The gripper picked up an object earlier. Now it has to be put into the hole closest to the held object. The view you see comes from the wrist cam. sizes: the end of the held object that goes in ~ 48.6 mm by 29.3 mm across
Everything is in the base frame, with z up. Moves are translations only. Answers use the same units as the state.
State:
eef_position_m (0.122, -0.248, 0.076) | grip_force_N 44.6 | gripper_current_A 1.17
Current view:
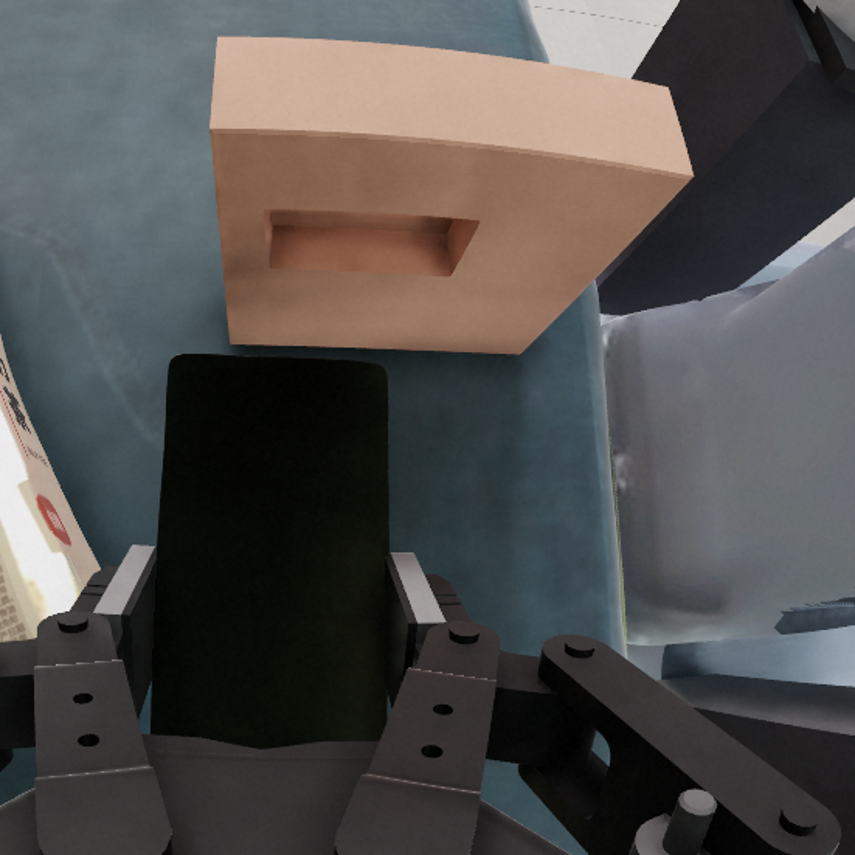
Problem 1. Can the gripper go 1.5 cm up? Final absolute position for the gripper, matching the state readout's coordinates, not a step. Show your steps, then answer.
Now at (0.122, -0.248, 0.076)
Move by (0.000, 0.000, 0.015)
x: 0.122 + 0.000 = 0.122
y: -0.248 + 0.000 = -0.248
z: 0.076 + 0.015 = 0.091
So: (0.122, -0.248, 0.091)
